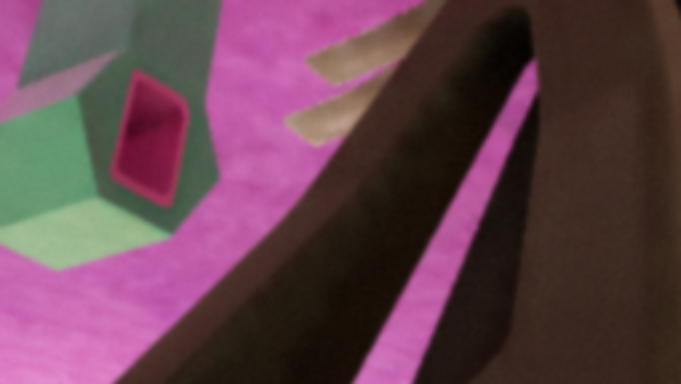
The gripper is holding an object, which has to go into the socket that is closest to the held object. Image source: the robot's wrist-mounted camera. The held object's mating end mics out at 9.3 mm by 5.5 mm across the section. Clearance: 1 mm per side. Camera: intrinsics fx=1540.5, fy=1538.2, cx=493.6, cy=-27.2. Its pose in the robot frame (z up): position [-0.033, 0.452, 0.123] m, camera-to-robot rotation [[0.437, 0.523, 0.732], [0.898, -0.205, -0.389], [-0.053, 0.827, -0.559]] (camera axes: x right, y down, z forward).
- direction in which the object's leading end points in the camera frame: [-0.76, 0.39, 0.52]
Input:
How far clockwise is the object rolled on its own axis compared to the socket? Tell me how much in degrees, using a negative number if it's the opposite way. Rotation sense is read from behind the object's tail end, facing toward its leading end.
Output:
+11
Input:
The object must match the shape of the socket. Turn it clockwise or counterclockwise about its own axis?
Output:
counterclockwise
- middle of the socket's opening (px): (152, 138)
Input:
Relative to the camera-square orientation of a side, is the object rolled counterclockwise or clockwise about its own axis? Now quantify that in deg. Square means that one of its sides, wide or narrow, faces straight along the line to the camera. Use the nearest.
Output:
counterclockwise, 36 degrees
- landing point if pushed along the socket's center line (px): (177, 146)
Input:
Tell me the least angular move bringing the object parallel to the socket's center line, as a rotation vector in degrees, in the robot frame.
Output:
[4, 1, -5]
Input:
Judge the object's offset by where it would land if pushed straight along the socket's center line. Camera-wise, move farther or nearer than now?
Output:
Nearer
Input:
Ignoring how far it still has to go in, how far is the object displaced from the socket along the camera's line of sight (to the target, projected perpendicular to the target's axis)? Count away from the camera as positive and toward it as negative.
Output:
+3.3 mm
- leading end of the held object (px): (307, 102)
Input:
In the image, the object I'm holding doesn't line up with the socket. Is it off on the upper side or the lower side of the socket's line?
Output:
lower
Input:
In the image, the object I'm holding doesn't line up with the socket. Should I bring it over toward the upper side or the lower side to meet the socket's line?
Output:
upper
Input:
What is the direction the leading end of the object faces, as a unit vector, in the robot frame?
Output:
[0.25, -0.97, 0.07]
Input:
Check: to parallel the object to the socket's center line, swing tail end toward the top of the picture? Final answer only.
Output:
no
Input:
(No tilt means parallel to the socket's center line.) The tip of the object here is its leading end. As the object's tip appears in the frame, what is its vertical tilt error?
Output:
Tip tilted down
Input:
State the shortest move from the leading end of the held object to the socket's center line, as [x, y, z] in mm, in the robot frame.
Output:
[-3.6, -0.6, 0.7]
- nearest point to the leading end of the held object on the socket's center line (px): (282, 93)
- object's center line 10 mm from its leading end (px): (376, 68)
